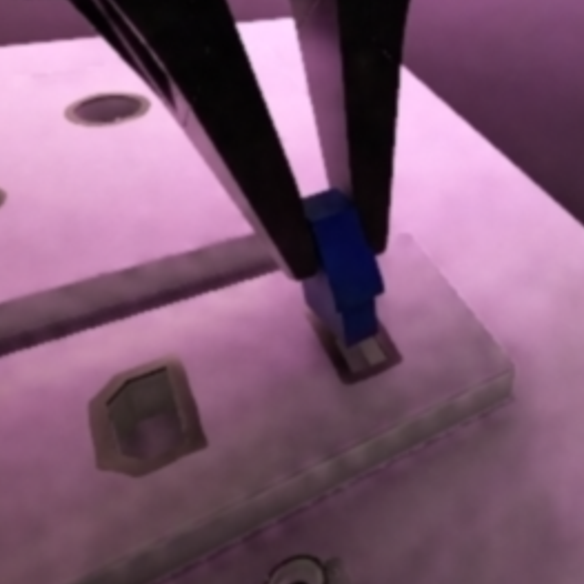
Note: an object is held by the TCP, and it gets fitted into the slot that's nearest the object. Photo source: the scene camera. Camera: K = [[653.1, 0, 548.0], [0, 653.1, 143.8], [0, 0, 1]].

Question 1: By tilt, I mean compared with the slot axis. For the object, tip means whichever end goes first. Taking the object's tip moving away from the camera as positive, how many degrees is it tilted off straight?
-8°
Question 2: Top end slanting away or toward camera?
away
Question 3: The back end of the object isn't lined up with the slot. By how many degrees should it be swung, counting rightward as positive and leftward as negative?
+5°
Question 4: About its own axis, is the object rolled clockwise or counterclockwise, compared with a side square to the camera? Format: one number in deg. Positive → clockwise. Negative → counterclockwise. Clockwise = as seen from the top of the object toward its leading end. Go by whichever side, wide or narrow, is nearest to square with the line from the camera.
-21
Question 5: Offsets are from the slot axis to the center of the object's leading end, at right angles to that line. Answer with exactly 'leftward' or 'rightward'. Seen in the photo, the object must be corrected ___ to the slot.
rightward
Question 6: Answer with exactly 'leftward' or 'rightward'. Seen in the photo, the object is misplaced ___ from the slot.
leftward
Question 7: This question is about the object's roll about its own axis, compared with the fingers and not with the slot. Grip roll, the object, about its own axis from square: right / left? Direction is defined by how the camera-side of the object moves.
right
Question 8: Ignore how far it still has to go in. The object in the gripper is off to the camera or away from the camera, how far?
To the camera, 1.1 mm.
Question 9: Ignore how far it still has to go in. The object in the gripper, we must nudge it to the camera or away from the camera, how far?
Away from the camera, 1.1 mm.
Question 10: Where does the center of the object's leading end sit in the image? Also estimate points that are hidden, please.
[340, 317]
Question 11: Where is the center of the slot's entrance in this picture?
[351, 333]
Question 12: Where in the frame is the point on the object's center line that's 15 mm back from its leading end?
[331, 253]
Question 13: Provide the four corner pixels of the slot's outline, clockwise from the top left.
[316, 309], [351, 297], [389, 358], [352, 373]
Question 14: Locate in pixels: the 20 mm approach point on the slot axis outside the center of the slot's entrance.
[349, 258]
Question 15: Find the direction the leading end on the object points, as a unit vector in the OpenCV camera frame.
[-0.01, 0.92, 0.40]
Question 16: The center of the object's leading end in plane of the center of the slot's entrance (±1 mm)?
no
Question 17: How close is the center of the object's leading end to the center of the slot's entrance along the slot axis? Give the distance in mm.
5.7 mm
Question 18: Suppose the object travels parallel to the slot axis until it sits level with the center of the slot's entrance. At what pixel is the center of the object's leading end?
[341, 338]
